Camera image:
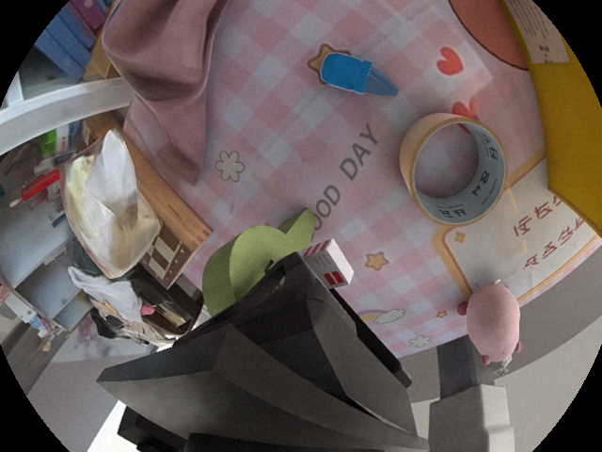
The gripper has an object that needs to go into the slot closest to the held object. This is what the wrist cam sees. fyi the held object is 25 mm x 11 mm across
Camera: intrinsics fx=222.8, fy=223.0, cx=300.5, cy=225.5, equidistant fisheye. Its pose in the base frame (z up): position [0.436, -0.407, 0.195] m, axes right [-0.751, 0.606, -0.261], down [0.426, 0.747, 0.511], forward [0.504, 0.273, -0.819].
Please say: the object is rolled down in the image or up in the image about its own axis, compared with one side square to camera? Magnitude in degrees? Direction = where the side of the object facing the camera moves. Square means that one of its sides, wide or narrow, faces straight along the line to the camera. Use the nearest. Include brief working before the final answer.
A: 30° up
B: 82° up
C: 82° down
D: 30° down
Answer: Across its leading end, its midline runs from (272, 263) to (293, 291)
Square to the camera, that would run from (278, 259) to (288, 296)
So it's rolled about 30° down in the image
=> D
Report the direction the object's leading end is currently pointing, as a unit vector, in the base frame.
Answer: [0.99, -0.03, -0.13]
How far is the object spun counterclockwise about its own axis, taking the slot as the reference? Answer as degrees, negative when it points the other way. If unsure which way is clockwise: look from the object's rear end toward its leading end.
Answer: -6
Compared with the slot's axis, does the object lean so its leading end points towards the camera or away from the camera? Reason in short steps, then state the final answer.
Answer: Leading end at (283, 277)
30 mm back along its center line: (318, 268)
If it were straight, that would be at (319, 262)
The difference has a component of 2.6 px towards the camera
At about 0.88 px/mm, that's 2.6 / 0.88 = 3.0 mm
Its rear end leans asin(3.0 / 30) = 6° that way, so its leading end points away from the camera
=> away
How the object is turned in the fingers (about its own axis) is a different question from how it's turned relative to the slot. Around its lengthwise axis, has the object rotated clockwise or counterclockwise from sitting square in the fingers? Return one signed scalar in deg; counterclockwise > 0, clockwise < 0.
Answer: -6
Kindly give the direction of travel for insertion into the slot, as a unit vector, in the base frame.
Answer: [1.00, 0.00, 0.00]
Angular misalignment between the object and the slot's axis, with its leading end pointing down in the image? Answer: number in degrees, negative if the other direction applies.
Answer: -5
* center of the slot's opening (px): (280, 279)
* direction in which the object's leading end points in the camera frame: [-0.73, 0.33, 0.60]
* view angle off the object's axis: 44°
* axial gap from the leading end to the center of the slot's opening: 2.8 mm
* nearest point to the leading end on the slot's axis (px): (283, 277)
